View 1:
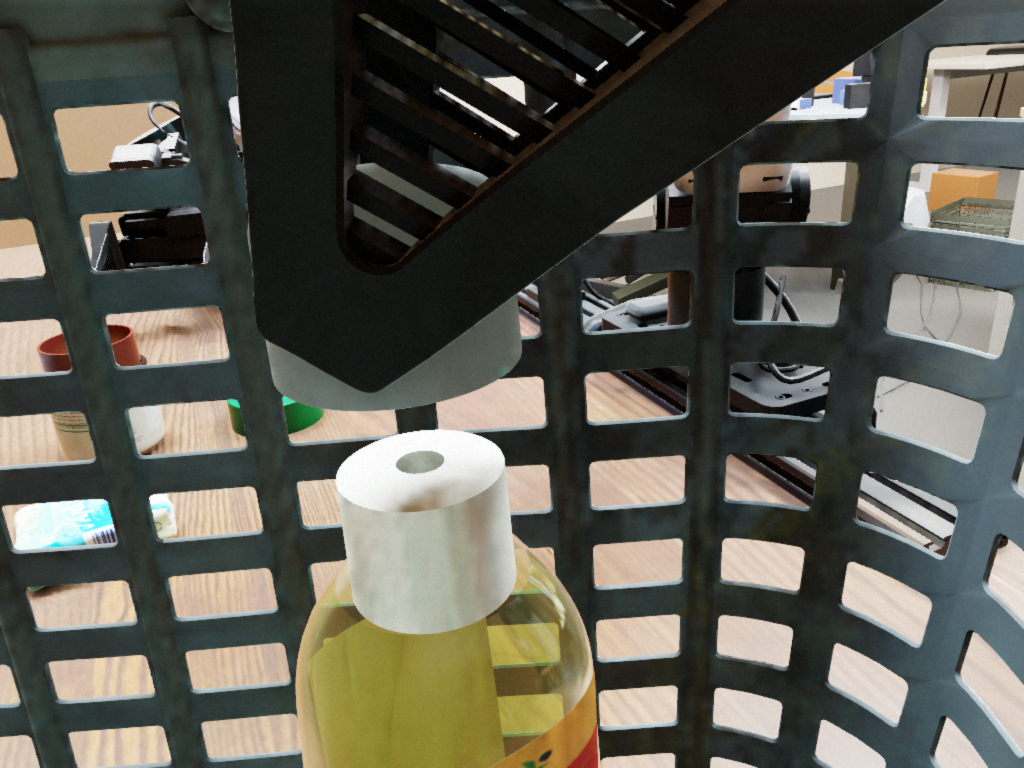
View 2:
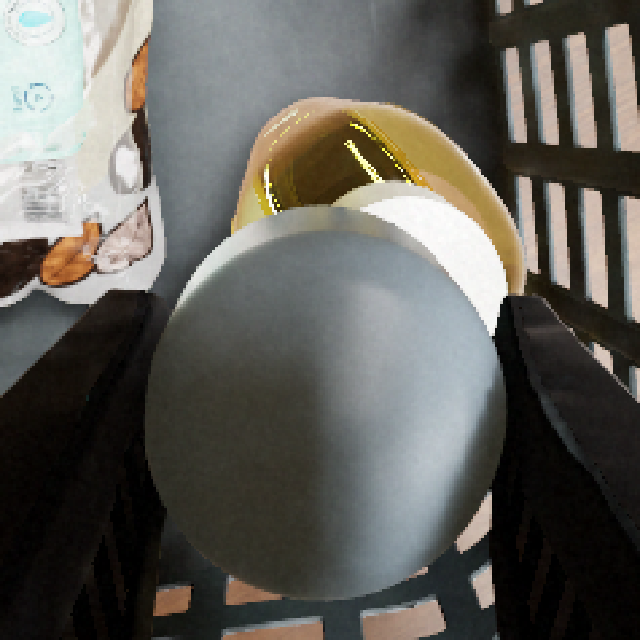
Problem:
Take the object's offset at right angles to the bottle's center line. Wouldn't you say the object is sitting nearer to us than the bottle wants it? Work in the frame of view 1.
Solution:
Yes

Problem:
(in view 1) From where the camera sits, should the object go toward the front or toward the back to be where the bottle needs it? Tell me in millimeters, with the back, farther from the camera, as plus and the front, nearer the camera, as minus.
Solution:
+13 mm

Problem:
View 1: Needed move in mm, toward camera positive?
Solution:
-13 mm

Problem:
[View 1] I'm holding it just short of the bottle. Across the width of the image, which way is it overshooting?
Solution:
To the left.

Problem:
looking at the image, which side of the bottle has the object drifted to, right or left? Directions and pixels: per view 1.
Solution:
left
